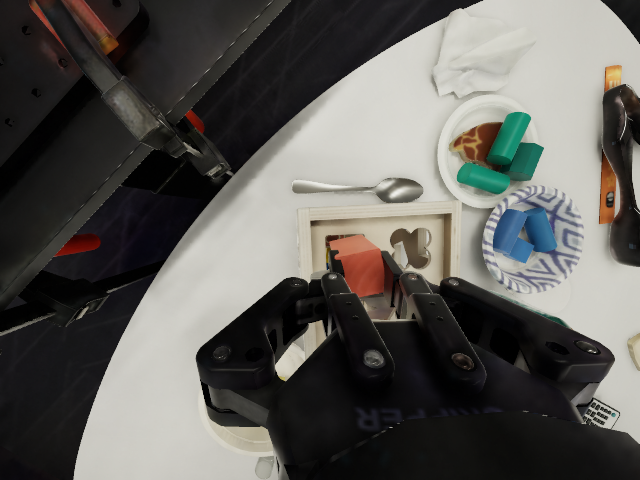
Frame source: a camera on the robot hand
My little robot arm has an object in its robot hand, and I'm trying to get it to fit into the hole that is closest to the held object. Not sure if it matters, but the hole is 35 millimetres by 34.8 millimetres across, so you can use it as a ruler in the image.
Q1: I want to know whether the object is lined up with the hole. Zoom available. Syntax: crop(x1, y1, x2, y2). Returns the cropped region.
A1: crop(300, 200, 400, 300)
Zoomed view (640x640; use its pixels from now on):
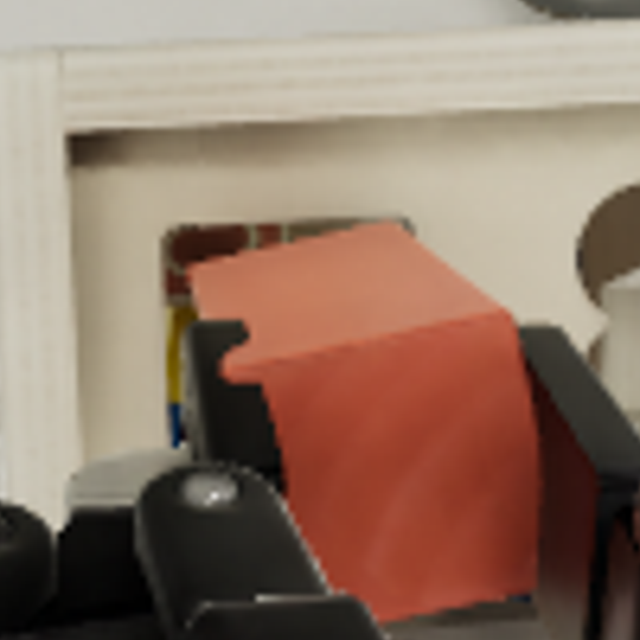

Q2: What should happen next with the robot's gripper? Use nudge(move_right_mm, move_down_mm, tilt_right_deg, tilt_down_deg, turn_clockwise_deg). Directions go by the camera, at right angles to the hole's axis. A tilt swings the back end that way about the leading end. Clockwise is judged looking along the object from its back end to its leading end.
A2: nudge(-2.5, 1.0, 5, -3, 11)

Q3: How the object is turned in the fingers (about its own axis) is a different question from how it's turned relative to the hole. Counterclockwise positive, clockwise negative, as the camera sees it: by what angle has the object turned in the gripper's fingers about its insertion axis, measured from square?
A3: 13°

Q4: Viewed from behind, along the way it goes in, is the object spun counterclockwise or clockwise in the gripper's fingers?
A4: counterclockwise

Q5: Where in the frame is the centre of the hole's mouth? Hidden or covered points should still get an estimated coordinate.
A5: (291,348)

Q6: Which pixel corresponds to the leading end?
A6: (313,343)

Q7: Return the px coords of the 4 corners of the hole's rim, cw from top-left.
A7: (160,228), (412,214), (418,463), (171,481)

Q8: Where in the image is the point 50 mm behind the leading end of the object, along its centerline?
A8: (376,449)

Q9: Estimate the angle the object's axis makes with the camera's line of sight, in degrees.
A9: 15°

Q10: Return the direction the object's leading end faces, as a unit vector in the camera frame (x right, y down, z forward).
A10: [-0.01, -0.16, 0.99]

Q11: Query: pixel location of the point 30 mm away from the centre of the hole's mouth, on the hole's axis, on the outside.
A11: (345,393)

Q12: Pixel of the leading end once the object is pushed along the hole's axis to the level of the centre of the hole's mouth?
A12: (309,340)
